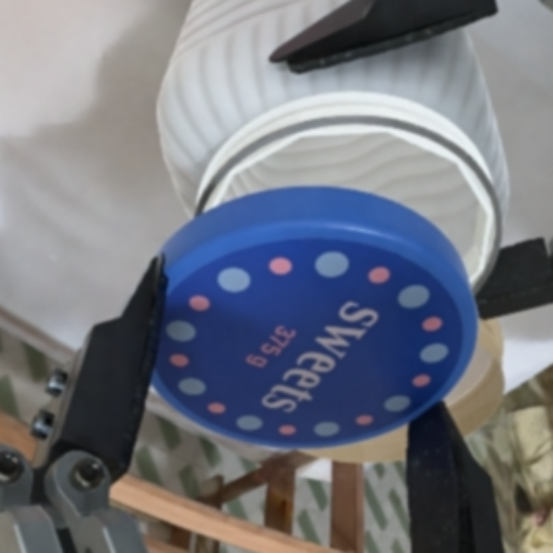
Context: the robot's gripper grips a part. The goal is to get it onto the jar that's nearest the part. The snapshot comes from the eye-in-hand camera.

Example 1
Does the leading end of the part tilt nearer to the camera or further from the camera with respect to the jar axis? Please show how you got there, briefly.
If it were straight, the part would be seen about 49° from end-on
It's seen about 46° from end-on
Its tail end leans 49 - 46 = 3° nearer to the camera, so its leading end points further from the camera
=> Further
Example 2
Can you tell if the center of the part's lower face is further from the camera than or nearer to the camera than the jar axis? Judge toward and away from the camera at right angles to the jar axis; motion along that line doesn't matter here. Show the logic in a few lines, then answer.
Leading end at x=306, y=323, jar at x=347, y=253
Gap along the axis ≈ 15.6 mm
Pushed straight on, it lands at x=306, y=281
Its miss has a component of 27.0 px further from the camera
Scale that way ≈ 2.57 px/mm
Offset = 27.0 / 2.57 = 10.5 mm
=> Further
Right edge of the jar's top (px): x=501, y=245
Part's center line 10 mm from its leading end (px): x=306, y=351
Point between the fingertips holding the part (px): x=301, y=313
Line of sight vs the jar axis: 43 degrees
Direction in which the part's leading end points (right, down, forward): [0.05, -0.50, 0.86]
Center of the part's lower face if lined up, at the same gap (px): x=350, y=295
